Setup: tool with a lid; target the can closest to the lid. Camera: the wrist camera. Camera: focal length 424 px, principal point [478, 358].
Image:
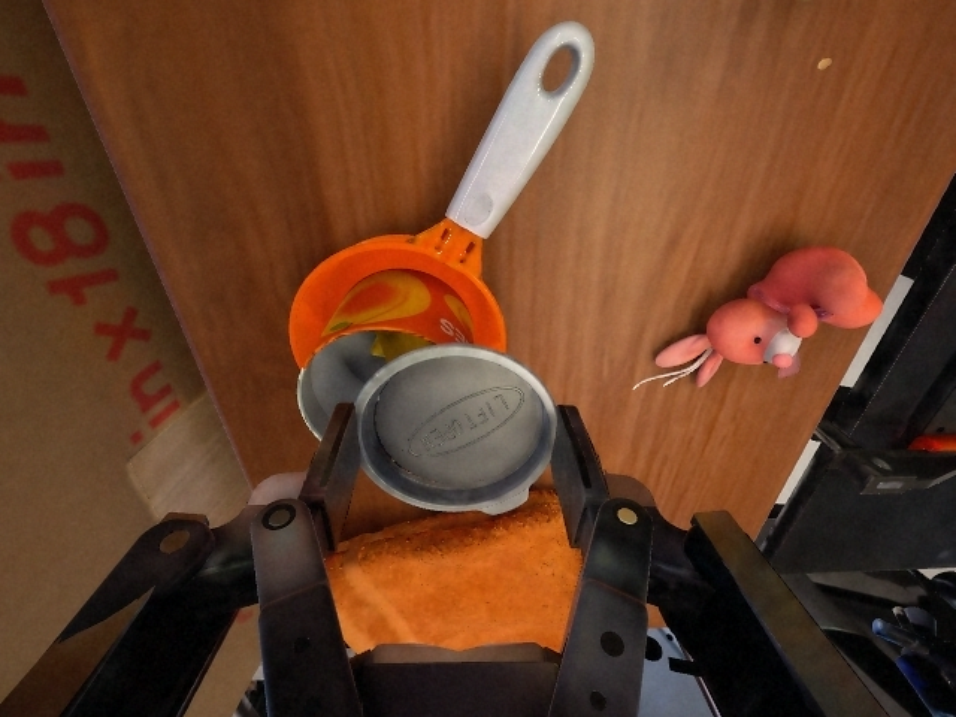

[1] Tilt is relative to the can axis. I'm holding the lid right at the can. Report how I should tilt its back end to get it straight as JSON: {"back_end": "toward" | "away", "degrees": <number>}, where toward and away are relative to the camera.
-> {"back_end": "away", "degrees": 4}
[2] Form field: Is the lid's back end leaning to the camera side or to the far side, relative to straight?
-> The back end leans 4° to the camera side.
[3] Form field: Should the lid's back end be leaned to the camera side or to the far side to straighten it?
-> The back end should be leaned 4° to the far side.
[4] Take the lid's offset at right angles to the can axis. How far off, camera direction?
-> 6 mm too close to the camera.
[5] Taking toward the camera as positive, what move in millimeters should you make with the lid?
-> -6 mm
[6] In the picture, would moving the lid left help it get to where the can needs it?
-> Yes
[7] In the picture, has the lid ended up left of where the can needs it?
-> No
